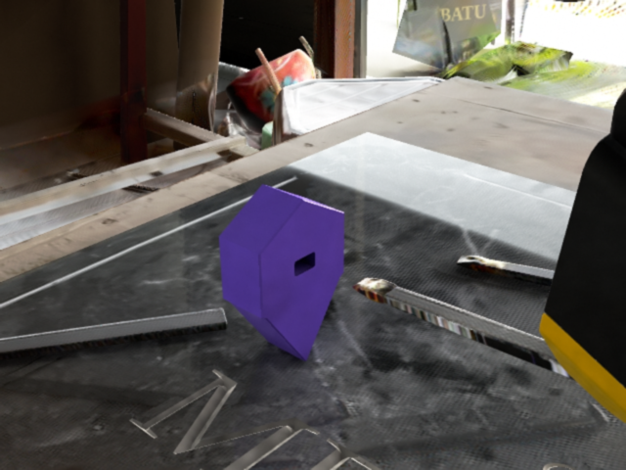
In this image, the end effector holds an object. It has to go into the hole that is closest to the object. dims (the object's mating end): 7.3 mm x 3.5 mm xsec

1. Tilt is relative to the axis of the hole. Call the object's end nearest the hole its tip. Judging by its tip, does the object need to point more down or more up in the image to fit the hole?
up
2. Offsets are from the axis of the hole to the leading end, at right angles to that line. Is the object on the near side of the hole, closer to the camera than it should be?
No
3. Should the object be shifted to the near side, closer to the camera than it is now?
Yes
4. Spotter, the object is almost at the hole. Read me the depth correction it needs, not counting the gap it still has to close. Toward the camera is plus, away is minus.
+6.3 mm
